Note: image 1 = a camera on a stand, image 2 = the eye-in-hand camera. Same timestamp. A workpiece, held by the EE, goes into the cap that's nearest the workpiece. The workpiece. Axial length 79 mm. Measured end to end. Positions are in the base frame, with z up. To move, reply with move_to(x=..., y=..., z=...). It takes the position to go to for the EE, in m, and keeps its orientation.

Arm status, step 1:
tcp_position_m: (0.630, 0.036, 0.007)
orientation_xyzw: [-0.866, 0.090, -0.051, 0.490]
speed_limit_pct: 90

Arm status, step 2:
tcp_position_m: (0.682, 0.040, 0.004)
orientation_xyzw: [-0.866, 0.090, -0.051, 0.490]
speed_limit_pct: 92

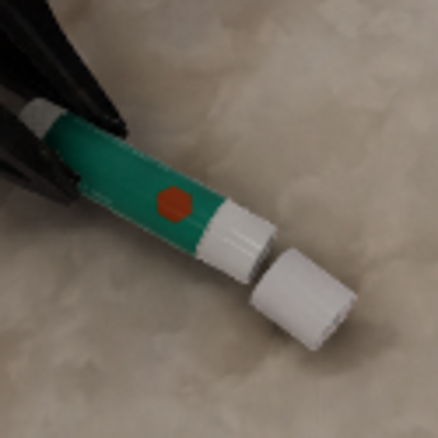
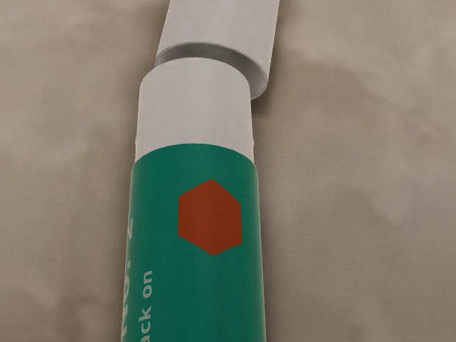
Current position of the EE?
(0.682, 0.040, 0.004)
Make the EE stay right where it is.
move_to(x=0.682, y=0.040, z=0.004)
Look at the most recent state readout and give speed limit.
92%
